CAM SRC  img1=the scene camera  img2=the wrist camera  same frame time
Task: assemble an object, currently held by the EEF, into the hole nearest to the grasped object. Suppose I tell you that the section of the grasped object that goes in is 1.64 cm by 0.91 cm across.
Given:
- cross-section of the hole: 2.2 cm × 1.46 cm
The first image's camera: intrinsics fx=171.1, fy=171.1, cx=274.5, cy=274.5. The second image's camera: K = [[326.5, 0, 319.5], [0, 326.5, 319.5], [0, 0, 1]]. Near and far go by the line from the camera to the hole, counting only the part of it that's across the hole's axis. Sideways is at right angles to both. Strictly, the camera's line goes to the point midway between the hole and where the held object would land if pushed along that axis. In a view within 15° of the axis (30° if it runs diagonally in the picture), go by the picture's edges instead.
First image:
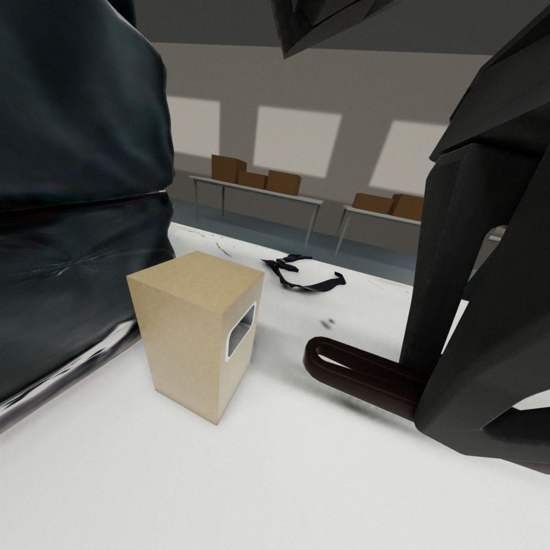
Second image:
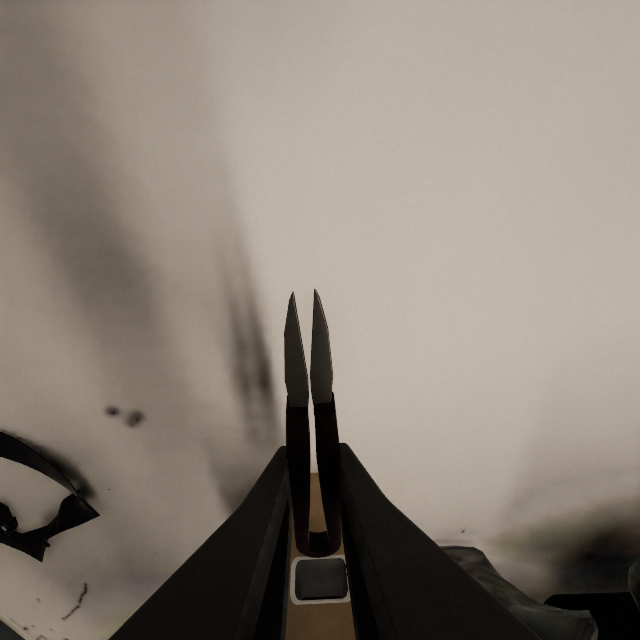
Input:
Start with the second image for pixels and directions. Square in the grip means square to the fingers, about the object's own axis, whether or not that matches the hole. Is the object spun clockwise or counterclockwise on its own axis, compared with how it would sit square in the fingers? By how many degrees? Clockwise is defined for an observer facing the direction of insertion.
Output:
0.0°
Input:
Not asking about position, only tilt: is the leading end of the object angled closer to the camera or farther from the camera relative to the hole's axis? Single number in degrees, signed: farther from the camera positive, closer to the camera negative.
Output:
0.6
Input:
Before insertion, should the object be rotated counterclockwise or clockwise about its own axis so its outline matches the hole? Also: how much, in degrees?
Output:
0.4° clockwise
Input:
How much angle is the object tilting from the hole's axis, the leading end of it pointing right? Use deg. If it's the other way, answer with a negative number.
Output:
0.5
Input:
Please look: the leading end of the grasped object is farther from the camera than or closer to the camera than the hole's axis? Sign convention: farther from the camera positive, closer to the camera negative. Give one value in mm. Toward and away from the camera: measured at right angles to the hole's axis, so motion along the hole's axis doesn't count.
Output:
-2
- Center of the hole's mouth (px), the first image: (242, 329)
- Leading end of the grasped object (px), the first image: (304, 350)
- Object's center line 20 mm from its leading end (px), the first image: (355, 370)
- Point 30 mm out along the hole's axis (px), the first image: (308, 356)
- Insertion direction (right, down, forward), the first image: [-0.93, -0.30, 0.22]
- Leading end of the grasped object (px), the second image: (319, 547)
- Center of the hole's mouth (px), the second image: (321, 578)
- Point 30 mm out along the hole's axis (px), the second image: (319, 539)
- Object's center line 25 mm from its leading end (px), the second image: (316, 509)
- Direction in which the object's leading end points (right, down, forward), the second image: [0.03, 0.87, 0.49]
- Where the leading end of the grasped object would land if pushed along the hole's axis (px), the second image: (320, 583)
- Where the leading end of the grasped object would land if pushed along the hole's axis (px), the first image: (243, 325)
